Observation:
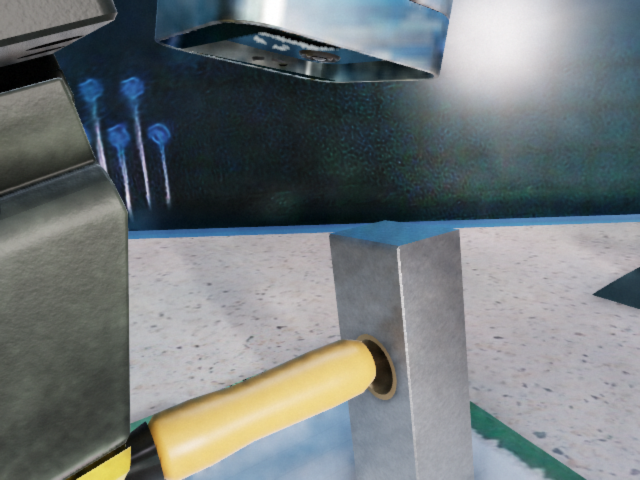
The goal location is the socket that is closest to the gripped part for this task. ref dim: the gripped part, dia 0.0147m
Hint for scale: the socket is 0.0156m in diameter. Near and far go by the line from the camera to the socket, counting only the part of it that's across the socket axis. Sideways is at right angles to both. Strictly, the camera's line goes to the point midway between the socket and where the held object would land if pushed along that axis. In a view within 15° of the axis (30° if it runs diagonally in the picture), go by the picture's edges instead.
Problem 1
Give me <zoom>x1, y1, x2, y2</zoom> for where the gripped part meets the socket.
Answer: <zoom>150, 190, 440, 480</zoom>
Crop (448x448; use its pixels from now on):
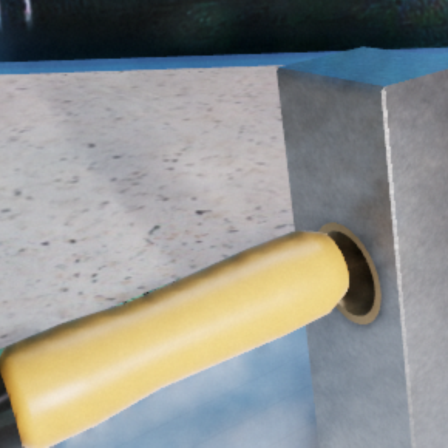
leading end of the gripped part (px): [333, 261]
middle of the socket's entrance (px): [345, 273]
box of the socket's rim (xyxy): [319, 231, 375, 316]
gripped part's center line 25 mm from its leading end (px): [202, 319]
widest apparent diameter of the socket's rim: 90 px
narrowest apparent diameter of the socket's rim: 46 px
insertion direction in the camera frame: [0.84, -0.20, 0.51]
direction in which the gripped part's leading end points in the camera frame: [0.85, -0.24, 0.47]
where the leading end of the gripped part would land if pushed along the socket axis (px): [357, 251]
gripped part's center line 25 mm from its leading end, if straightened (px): [204, 315]
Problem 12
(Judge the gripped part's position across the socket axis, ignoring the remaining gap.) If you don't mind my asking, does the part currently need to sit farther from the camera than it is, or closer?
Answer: farther
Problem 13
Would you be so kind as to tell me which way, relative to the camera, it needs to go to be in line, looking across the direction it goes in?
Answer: Away from the camera
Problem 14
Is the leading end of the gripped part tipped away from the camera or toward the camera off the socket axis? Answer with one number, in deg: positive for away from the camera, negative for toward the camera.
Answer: -3
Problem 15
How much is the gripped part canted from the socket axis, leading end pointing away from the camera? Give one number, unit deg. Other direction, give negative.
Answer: -3
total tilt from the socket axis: 3 deg
